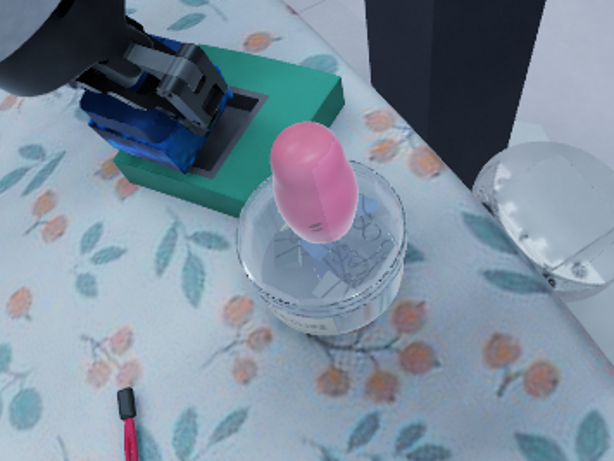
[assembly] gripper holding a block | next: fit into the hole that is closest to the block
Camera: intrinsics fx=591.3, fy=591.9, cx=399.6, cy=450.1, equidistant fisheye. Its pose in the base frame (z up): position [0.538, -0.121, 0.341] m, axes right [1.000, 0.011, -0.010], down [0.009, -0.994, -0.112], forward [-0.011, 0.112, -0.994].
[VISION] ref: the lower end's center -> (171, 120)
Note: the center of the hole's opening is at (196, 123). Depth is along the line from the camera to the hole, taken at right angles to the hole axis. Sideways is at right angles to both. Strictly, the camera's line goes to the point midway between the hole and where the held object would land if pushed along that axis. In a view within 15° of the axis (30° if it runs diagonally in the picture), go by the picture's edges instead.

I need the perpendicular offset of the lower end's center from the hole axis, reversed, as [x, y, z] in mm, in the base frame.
[12.6, 5.4, 0.0]

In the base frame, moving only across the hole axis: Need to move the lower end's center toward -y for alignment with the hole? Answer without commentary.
No

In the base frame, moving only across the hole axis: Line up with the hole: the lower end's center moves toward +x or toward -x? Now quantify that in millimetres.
+x, 12.6 mm

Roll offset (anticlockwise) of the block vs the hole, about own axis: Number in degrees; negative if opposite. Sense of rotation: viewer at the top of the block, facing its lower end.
-2

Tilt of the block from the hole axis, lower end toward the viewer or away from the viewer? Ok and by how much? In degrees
Away, 10 degrees

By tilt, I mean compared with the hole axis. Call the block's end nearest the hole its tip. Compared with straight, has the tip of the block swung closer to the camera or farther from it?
farther

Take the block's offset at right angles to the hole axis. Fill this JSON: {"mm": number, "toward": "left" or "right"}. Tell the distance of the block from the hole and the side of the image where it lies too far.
{"mm": 13.7, "toward": "left"}

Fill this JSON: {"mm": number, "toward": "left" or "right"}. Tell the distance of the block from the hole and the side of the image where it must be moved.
{"mm": 13.7, "toward": "right"}

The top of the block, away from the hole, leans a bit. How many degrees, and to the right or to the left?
5° to the left

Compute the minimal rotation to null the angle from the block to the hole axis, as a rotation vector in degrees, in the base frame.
[-11, -1, 0]
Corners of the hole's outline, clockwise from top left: (185, 81), (259, 99), (210, 171), (136, 150)
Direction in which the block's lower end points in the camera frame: [-0.01, -0.08, 1.00]
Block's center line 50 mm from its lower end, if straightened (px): (144, 73)
